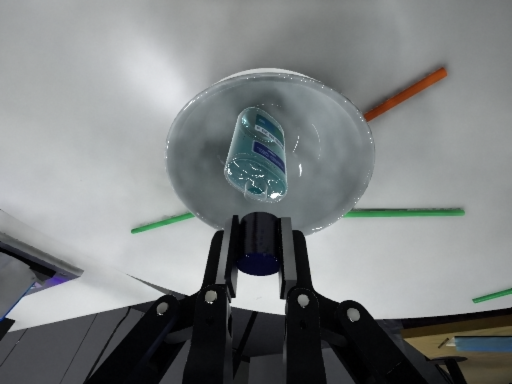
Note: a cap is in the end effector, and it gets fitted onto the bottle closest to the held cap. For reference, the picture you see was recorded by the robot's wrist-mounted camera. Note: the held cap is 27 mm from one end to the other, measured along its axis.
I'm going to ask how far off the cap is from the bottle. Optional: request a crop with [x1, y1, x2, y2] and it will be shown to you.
[180, 130, 340, 290]
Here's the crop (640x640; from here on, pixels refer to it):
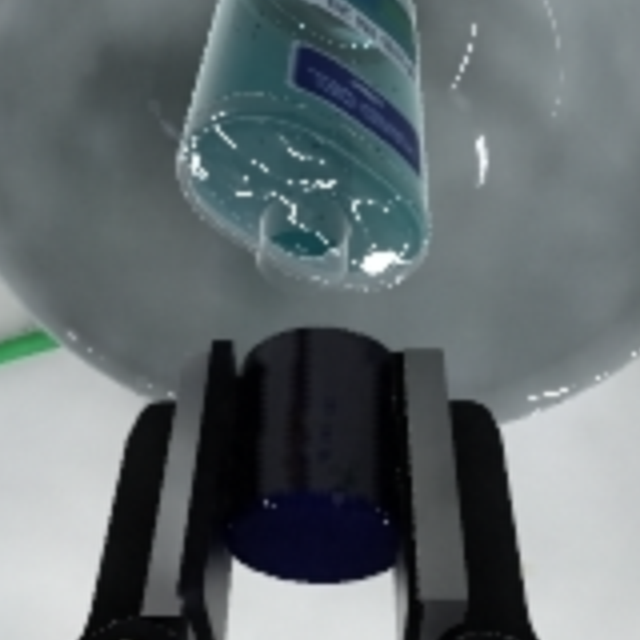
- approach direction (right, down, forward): [0.06, -0.69, 0.73]
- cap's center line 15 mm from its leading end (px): (318, 466)
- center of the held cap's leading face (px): (321, 375)

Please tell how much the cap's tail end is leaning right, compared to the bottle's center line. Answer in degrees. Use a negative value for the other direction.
1
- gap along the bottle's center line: 32 mm
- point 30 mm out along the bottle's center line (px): (291, 360)
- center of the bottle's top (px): (304, 226)
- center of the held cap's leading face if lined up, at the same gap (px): (290, 372)
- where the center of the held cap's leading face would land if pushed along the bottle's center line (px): (330, 229)
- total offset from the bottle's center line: 5 mm
